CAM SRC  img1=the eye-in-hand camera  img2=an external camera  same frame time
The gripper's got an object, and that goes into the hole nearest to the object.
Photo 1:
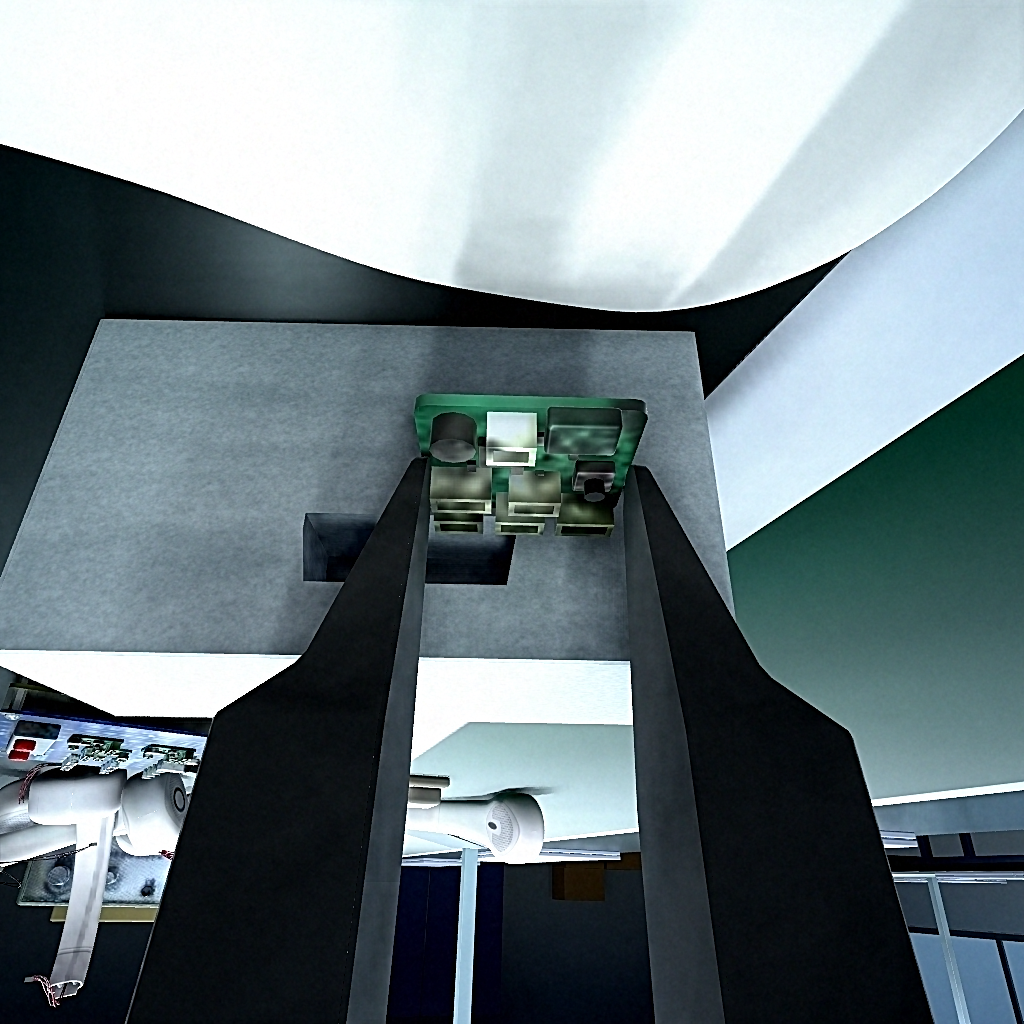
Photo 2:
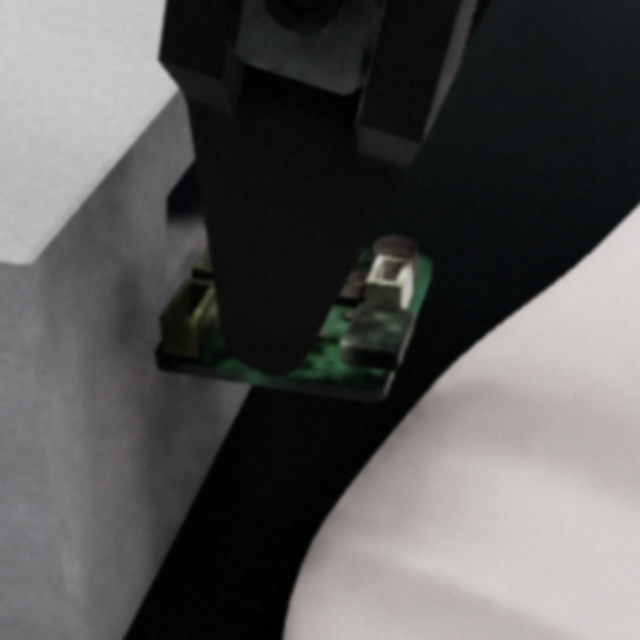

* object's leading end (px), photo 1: (522,518)
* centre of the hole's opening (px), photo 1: (408,548)
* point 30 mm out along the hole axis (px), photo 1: (370,412)
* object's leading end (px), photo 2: (192,278)
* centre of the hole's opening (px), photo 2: (210,179)
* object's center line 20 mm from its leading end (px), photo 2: (381,304)
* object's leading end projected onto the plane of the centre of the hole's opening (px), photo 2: (164,274)
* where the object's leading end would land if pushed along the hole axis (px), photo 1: (521,529)

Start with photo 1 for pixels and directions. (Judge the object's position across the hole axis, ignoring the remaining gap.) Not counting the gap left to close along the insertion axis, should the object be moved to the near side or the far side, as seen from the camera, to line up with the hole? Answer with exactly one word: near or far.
near

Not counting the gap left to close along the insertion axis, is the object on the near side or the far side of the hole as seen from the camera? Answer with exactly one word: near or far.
far

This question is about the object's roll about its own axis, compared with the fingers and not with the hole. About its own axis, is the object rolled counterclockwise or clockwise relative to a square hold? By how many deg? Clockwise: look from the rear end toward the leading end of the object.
counterclockwise, 1°

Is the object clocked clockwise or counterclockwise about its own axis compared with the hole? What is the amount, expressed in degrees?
0°

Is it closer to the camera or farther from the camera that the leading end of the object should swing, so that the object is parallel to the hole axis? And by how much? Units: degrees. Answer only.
closer, 2°

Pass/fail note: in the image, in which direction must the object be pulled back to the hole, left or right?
Left

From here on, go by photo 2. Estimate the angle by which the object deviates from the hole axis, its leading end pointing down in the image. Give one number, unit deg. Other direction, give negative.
1
